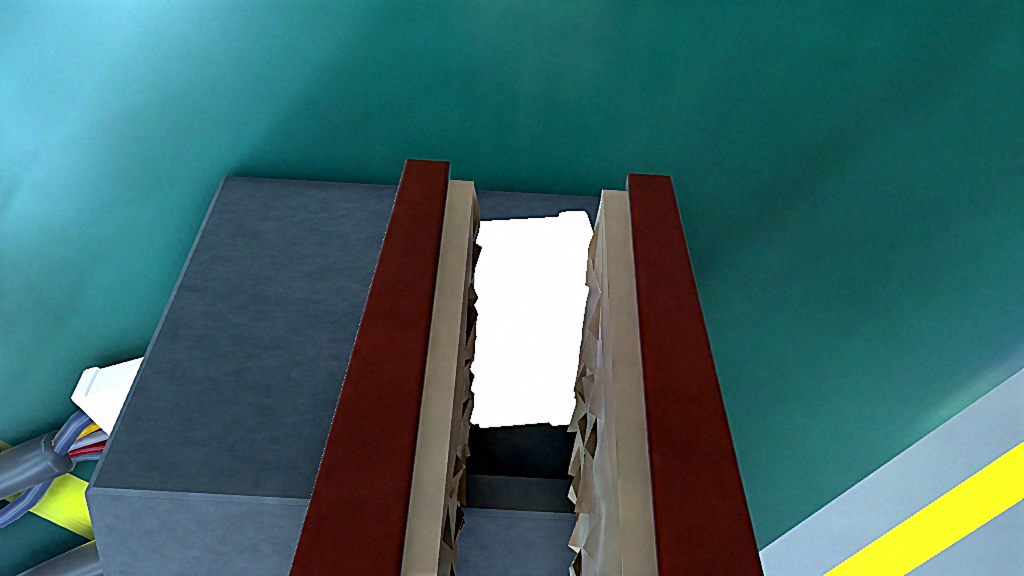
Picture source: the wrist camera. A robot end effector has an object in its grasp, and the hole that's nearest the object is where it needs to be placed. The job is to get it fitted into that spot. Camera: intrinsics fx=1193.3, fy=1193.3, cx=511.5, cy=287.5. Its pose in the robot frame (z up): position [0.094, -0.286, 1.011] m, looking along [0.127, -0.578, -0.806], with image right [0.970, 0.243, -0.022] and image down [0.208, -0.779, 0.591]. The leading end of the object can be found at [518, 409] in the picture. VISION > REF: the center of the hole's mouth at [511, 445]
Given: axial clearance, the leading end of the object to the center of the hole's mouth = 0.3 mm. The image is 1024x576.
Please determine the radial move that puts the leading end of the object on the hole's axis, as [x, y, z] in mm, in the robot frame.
[-0.6, -0.1, 4.3]
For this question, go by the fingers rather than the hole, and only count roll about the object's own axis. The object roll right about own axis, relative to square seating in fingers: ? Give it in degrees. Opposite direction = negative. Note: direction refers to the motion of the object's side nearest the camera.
+11
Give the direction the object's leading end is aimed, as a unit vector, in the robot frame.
[0.18, -0.98, -0.08]
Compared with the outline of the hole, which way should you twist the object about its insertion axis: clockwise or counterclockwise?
Twist it clockwise.
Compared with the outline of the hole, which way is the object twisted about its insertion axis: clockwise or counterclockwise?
It's twisted counterclockwise.
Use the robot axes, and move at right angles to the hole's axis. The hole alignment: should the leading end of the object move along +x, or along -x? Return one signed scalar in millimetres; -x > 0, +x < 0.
+0.6
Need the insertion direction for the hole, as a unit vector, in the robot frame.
[0.20, -0.98, 0.00]
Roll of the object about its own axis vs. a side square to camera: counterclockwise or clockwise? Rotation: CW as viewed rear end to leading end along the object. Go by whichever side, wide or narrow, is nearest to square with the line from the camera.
Counterclockwise
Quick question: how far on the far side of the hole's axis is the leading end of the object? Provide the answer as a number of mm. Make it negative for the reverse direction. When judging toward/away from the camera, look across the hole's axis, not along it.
+4.4
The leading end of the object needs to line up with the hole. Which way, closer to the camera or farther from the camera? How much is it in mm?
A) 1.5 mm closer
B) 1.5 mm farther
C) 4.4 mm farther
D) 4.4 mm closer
D
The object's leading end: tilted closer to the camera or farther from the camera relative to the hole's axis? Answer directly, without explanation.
Farther
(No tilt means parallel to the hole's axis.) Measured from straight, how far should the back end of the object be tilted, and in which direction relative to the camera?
4°, away from the camera
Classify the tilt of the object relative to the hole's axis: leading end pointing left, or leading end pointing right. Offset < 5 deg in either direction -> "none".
none
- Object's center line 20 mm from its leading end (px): [534, 235]
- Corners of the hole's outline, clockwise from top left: [445, 411], [579, 419], [581, 480], [438, 472]
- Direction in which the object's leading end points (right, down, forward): [-0.06, 0.76, 0.65]
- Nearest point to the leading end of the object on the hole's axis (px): [511, 442]
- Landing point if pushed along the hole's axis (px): [518, 412]
